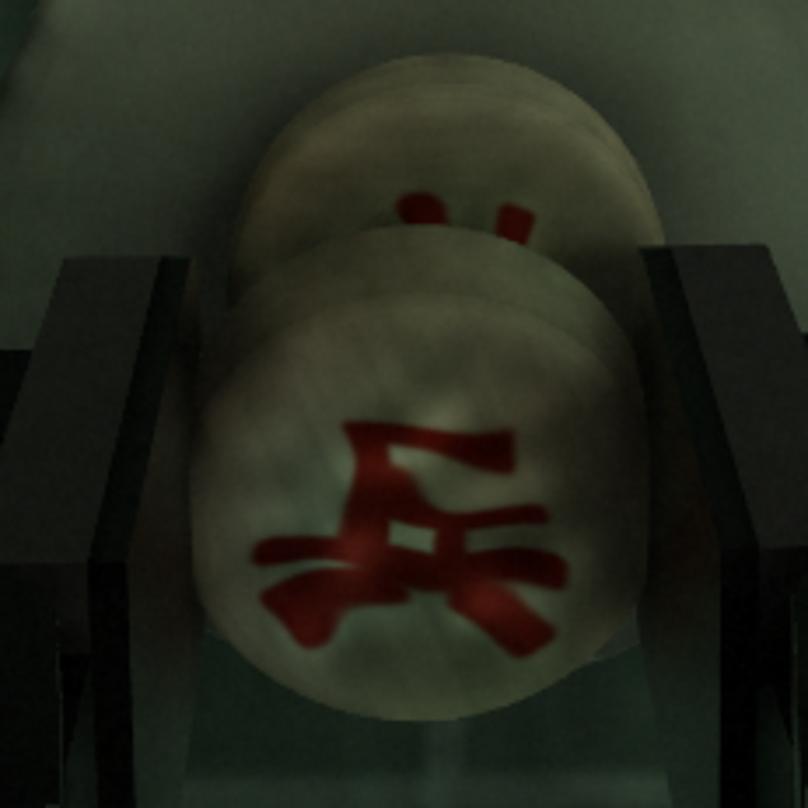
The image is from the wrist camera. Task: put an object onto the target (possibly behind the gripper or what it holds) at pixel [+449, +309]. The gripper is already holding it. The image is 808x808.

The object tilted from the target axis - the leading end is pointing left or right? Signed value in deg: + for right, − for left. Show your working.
Leading end at (418, 421)
10 mm back along its center line: (420, 527)
If it were straight, that would be at (417, 492)
The difference has a component of 2.5 px right
At about 19.73 px/mm, that's 2.5 / 19.73 = 0.1 mm
Its back end leans asin(0.1 / 10) = 1° that way, so its leading end points left
Final answer: -1

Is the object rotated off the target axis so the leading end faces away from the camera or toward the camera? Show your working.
Leading end at (418, 421)
10 mm back along its center line: (420, 527)
If it were straight, that would be at (417, 492)
The difference has a component of 35.8 px away from the camera
At about 18.92 px/mm, that's 35.8 / 18.92 = 1.9 mm
Its back end leans asin(1.9 / 10) = 11° that way, so its leading end points toward the camera
Final answer: Toward

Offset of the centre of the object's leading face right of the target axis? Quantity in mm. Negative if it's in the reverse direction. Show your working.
Leading end at (418, 421), target at (449, 309)
Gap along the axis ≈ 5.2 mm
Pushed straight on, it lands at (418, 387)
Its miss has a component of 31.1 px left
Scale that way ≈ 17.95 px/mm
Offset = 31.1 / 17.95 = 1.7 mm
Final answer: -1.7

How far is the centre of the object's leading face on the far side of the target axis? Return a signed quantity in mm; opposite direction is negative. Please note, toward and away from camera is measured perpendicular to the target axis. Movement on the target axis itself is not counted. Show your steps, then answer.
Leading end at (418, 421), target at (449, 309)
Gap along the axis ≈ 5.2 mm
Pushed straight on, it lands at (418, 387)
Its miss has a component of 77.7 px away from the camera
Scale that way ≈ 17.34 px/mm
Offset = 77.7 / 17.34 = 4.5 mm
Final answer: +4.5

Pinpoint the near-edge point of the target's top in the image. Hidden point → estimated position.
(447, 90)

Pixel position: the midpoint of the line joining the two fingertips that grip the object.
(420, 477)

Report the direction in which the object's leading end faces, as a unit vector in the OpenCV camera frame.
[-0.03, -0.31, 0.95]

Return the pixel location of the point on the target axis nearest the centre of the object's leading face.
(449, 340)
